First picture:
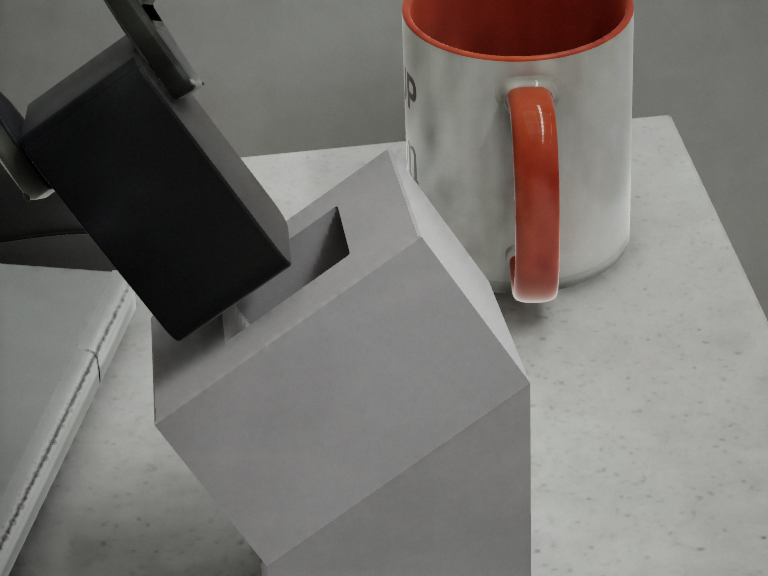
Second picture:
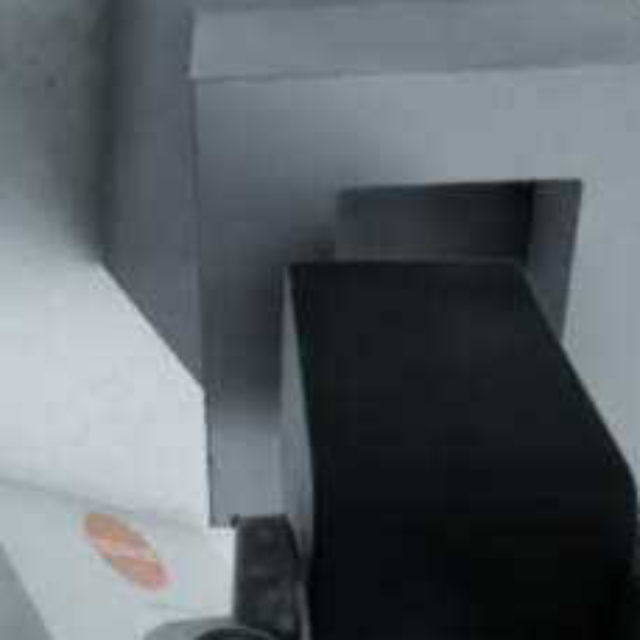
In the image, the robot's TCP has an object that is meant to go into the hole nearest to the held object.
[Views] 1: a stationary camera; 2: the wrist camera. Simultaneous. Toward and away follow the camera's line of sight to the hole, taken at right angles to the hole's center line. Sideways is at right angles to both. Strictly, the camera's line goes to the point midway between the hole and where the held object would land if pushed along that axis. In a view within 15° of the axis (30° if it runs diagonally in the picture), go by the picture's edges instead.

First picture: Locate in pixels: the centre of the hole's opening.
[282, 272]

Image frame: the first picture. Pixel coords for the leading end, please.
[235, 284]

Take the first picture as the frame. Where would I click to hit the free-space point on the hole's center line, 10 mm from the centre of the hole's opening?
[262, 245]

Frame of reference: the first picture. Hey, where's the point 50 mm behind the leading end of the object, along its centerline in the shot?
[132, 150]

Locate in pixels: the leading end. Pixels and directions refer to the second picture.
[387, 361]

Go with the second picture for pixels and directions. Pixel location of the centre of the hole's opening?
[449, 311]

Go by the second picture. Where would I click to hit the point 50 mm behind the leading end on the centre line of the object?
[428, 523]

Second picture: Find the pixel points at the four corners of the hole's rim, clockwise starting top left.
[335, 187], [584, 177], [551, 424], [331, 429]

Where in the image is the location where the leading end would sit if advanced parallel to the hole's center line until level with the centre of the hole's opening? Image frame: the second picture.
[383, 344]

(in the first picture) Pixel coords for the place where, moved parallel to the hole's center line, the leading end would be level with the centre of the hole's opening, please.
[249, 302]

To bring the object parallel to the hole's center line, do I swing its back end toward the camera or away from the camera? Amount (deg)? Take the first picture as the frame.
0 deg

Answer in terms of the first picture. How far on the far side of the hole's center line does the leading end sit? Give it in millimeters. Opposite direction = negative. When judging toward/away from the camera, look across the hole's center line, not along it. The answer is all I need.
-4.8

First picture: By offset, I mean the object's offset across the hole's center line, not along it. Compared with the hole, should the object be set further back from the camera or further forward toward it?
Further back

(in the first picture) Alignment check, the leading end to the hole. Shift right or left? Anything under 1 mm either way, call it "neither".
Right

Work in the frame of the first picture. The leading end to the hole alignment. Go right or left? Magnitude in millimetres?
Right, 13.1 mm

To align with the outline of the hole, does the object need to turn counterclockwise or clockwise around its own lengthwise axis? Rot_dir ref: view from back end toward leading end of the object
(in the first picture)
Counterclockwise

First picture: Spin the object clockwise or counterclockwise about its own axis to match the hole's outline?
Counterclockwise
